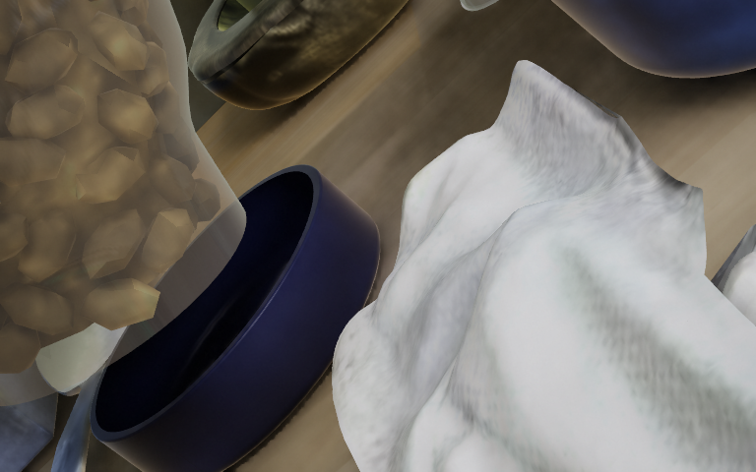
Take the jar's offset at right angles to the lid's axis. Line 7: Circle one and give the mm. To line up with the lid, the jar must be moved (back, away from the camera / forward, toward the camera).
Forward, toward the camera, 1.8 mm
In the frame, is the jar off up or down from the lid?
down
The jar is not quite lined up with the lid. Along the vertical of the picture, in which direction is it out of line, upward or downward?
Downward
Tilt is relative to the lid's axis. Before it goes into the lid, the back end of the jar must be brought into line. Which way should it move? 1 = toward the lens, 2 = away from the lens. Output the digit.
2
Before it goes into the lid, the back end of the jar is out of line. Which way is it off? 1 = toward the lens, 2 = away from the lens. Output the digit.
1
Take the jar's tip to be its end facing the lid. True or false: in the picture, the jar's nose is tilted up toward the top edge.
False
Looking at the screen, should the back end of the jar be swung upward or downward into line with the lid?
downward
